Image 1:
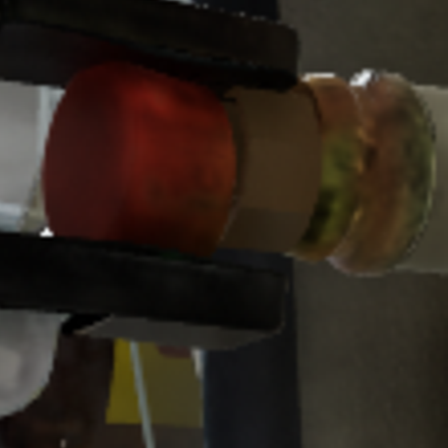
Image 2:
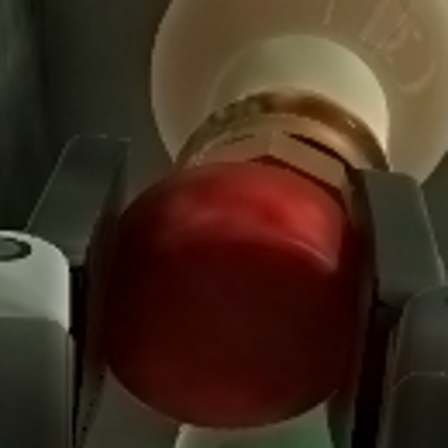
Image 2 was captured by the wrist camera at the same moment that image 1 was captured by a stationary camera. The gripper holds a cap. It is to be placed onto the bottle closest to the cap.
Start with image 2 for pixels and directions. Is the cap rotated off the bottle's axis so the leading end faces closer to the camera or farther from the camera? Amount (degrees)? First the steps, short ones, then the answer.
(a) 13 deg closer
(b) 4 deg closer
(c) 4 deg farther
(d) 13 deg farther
If it were straight, the cap would be seen about 21° from end-on
It's seen about 34° from end-on
Its back end leans 34 - 21 = 13° farther from the camera, so its leading end points closer to the camera
So: a
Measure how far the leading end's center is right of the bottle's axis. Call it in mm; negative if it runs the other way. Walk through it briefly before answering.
Leading end at (232, 262), bottle at (261, 252)
Gap along the axis ≈ 4.9 mm
Pushed straight on, it lands at (236, 246)
Its miss has a component of 25.0 px left
Scale that way ≈ 9.6 px/mm
Offset = 25.0 / 9.6 = 2.6 mm
So: -2.6
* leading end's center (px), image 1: (179, 181)
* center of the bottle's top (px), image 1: (217, 164)
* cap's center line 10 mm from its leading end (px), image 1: (110, 167)
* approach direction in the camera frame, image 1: [0.92, 0.14, 0.36]
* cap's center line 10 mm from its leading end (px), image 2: (223, 319)
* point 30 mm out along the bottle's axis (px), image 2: (235, 368)
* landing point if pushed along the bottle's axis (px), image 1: (216, 185)
